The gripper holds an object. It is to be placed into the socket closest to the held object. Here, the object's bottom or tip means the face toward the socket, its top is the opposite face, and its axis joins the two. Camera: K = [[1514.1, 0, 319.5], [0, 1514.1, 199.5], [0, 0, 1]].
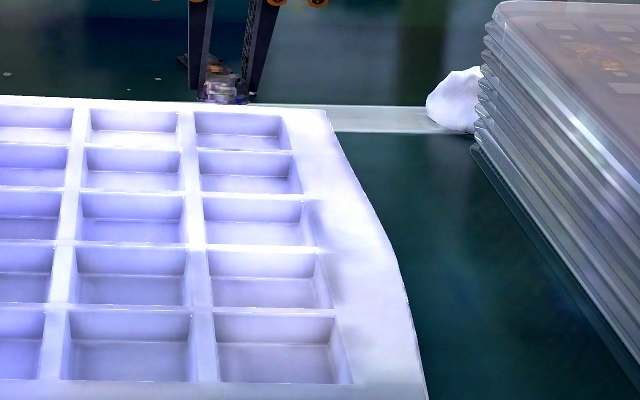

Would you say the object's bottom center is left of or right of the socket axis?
Left
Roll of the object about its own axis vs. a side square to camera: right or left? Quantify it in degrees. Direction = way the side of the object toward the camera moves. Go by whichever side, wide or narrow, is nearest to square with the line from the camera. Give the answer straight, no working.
0°
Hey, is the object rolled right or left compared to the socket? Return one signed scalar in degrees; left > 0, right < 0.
+4
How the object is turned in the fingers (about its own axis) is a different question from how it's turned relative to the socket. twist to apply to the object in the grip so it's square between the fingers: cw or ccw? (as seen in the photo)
ccw
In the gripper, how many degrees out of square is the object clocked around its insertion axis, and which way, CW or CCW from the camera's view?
5° CW
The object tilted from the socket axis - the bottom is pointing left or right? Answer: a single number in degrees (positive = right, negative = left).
-1
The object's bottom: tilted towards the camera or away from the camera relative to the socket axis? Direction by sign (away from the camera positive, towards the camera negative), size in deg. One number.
+1
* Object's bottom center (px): (223, 90)
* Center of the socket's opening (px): (241, 129)
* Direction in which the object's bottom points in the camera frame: [-0.09, 0.92, 0.39]
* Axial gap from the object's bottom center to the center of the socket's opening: 19 mm
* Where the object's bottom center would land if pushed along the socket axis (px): (221, 125)
